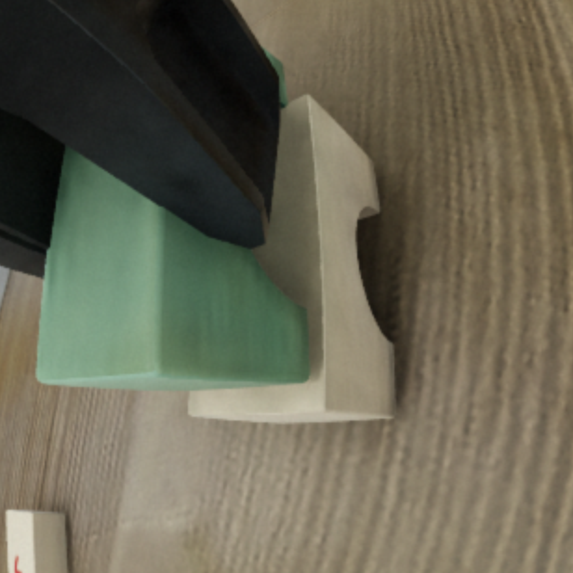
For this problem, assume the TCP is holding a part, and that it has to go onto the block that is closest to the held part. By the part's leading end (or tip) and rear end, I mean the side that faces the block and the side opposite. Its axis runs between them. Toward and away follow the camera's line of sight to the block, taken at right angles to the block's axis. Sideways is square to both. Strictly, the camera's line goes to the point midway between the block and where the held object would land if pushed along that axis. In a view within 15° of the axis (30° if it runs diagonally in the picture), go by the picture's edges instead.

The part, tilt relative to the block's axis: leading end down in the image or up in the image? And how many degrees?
4 degrees up
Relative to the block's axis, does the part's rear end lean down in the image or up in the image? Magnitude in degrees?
4 degrees down
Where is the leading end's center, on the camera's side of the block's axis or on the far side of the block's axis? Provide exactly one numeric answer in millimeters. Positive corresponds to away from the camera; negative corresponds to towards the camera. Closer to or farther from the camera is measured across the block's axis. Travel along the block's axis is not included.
4
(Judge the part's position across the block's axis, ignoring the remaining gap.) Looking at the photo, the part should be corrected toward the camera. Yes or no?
Yes
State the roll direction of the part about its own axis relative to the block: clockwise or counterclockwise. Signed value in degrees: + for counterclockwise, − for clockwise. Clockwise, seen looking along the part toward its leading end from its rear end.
0
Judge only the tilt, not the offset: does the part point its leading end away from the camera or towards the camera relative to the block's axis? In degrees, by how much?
2 degrees away
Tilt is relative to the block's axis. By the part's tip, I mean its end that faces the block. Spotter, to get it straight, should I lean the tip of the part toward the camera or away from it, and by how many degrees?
Toward the camera, 2°
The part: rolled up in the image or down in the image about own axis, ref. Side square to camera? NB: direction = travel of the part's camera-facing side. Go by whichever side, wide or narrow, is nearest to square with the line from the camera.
up
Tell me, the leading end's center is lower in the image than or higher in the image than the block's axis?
higher
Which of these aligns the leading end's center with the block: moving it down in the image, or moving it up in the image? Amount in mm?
2 mm down
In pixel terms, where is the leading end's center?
(233, 220)
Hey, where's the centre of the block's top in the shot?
(251, 245)
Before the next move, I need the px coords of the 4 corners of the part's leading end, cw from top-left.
(182, 125), (284, 62), (313, 383), (177, 391)
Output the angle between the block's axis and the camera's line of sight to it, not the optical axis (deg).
46
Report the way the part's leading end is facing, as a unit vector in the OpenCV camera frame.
[0.72, 0.20, 0.67]
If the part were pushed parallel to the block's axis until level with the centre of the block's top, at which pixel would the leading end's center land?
(246, 228)
